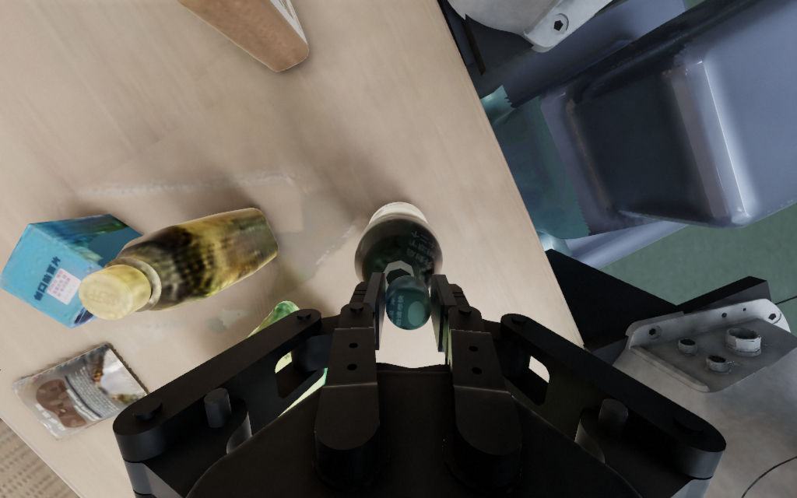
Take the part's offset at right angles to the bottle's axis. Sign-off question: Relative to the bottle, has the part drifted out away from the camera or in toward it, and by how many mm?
Out away from the camera, 3 mm
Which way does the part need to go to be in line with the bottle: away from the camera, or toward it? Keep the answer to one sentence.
It needs to go toward the camera.
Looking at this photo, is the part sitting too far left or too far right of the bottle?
It's sitting too far right.
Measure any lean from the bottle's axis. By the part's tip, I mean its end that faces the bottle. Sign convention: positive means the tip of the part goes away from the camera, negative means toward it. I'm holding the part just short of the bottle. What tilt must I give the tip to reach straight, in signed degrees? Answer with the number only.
4
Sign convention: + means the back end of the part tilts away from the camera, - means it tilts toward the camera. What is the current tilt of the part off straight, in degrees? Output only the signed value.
+4
